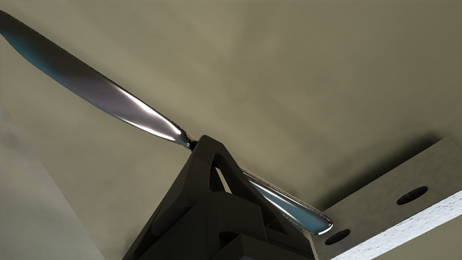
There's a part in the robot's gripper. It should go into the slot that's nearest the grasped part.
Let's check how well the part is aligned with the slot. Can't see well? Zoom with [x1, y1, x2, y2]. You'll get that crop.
[250, 130, 380, 260]
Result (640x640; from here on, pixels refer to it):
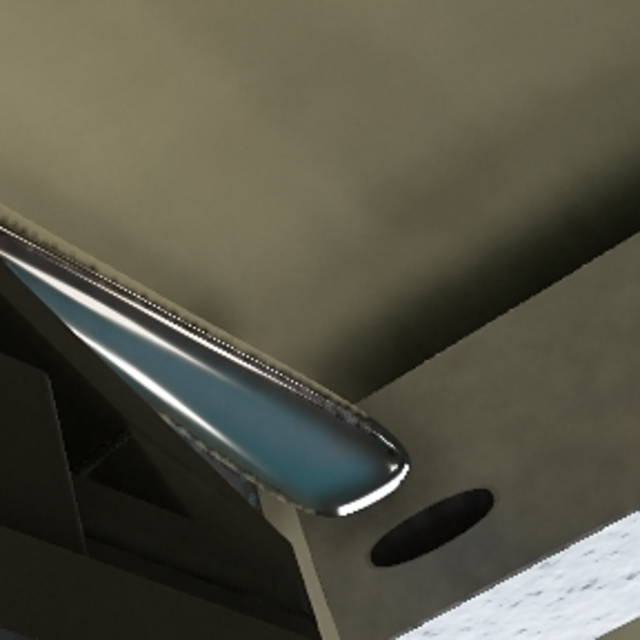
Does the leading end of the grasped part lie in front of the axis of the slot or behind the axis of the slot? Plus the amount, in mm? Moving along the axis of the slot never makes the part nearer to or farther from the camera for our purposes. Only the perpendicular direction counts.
behind, 5.5 mm
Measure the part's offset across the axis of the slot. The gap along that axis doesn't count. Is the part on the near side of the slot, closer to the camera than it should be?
No
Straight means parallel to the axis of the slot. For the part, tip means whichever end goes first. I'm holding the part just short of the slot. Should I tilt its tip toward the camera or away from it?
Away from the camera.
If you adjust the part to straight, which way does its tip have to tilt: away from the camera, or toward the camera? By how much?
Away from the camera, 13.3 degrees
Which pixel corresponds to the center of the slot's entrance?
x=430, y=528
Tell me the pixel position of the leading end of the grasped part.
x=380, y=494
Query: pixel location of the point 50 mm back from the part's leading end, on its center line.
x=106, y=319
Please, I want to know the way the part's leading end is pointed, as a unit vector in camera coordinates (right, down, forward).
[0.79, 0.54, 0.30]
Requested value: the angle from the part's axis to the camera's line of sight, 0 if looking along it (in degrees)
49.6°
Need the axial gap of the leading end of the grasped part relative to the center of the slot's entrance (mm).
5.3 mm
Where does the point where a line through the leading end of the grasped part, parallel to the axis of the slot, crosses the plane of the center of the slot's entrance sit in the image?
x=400, y=507
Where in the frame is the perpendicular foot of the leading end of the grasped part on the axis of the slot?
x=410, y=515
